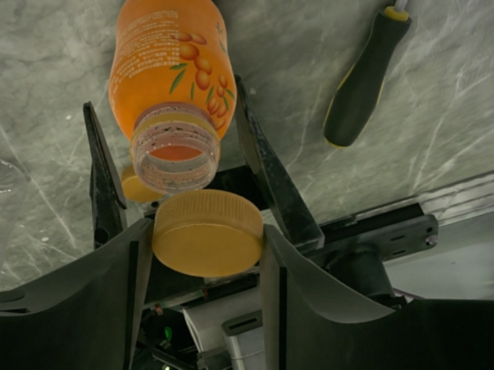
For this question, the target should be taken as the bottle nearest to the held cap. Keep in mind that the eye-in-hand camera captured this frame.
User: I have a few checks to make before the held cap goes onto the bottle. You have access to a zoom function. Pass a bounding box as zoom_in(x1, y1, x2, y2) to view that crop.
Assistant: zoom_in(80, 20, 340, 280)
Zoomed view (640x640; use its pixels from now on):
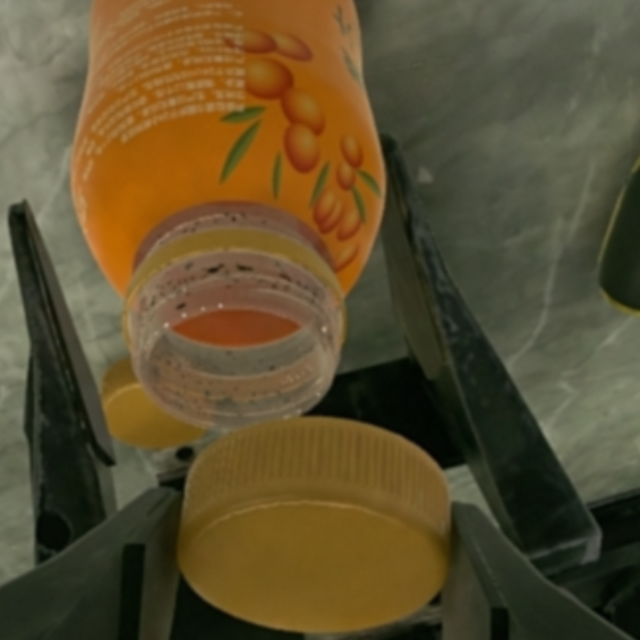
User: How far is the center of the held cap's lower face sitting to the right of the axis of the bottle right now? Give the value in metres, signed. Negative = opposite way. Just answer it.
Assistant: 0.0119
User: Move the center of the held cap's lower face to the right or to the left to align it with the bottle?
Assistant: left
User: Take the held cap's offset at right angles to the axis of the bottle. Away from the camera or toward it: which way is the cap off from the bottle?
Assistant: toward
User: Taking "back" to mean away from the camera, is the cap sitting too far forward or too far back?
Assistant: too far forward
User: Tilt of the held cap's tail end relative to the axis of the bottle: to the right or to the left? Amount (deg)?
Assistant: 8° left
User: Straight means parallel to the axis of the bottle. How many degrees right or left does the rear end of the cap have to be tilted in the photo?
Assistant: 8° right.
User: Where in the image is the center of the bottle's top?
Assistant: (238, 372)
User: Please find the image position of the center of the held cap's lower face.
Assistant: (319, 499)
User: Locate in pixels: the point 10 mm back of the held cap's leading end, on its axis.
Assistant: (315, 555)
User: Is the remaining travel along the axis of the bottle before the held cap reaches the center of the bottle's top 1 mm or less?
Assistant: no
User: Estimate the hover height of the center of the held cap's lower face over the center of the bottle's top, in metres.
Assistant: 0.0313
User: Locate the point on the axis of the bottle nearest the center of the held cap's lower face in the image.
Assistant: (243, 522)
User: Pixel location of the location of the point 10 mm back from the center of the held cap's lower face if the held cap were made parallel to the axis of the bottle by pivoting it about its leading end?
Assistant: (324, 556)
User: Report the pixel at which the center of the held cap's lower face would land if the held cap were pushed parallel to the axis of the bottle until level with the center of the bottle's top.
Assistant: (305, 350)
